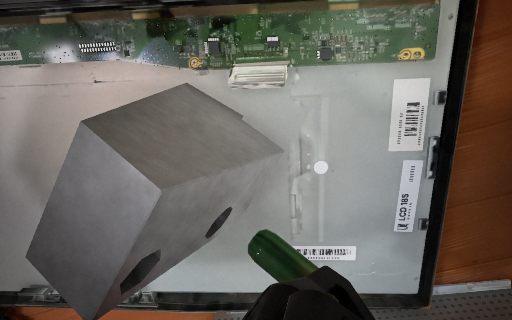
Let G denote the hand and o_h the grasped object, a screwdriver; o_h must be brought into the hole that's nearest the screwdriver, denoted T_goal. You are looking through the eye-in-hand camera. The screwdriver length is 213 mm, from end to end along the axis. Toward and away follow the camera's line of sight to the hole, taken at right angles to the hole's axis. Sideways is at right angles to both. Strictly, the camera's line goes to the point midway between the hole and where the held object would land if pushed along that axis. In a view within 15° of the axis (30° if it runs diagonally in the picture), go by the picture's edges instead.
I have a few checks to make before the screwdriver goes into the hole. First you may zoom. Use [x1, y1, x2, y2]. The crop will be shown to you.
[160, 140, 320, 300]
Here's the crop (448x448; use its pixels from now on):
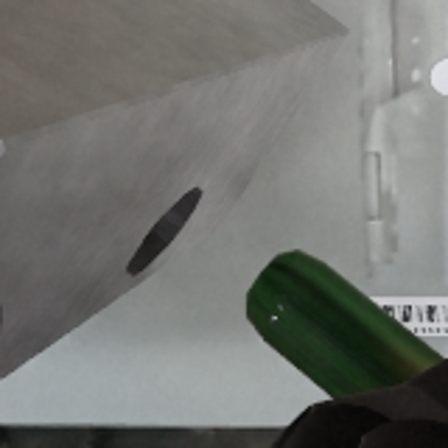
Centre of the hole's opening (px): (165, 231)
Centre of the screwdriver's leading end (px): (259, 272)
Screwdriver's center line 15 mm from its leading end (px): (325, 326)
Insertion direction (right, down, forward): [-0.78, -0.58, 0.24]
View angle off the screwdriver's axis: 85.7°
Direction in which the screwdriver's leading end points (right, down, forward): [-0.78, -0.59, 0.21]

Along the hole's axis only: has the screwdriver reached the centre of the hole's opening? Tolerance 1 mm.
No
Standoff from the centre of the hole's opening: 19.0 mm

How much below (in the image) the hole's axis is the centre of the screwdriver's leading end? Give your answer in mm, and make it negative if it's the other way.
-5.3

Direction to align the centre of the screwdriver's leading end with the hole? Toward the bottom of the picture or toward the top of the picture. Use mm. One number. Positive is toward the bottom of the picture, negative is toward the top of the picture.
5.3

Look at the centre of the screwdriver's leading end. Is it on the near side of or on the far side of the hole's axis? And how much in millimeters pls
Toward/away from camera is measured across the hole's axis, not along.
Unclear from this view: somewhere between 9.0 mm to the near side and 2.0 mm to the far side. I'd look again from closer, or from another side.
